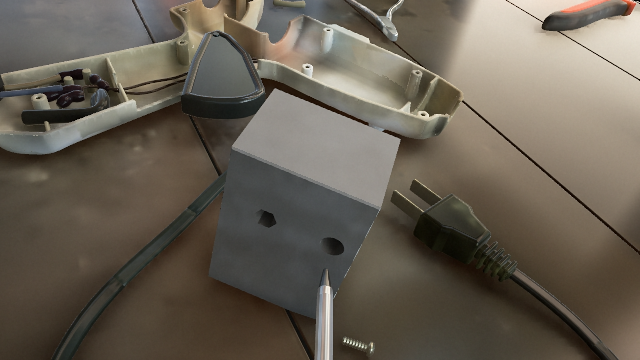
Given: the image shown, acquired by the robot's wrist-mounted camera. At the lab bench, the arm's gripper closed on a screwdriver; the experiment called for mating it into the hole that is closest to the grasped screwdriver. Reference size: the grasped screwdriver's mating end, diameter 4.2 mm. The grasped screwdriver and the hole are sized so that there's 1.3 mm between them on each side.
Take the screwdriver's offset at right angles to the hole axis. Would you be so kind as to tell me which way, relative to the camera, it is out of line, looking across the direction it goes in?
Away from the camera

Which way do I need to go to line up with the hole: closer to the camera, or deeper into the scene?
Closer to the camera.

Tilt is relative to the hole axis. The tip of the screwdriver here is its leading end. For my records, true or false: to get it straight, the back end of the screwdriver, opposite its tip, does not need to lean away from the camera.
False

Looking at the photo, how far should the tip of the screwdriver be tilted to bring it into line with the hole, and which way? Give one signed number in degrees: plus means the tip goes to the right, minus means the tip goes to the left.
15°

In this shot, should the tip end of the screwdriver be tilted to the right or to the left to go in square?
It should be tilted to the right.
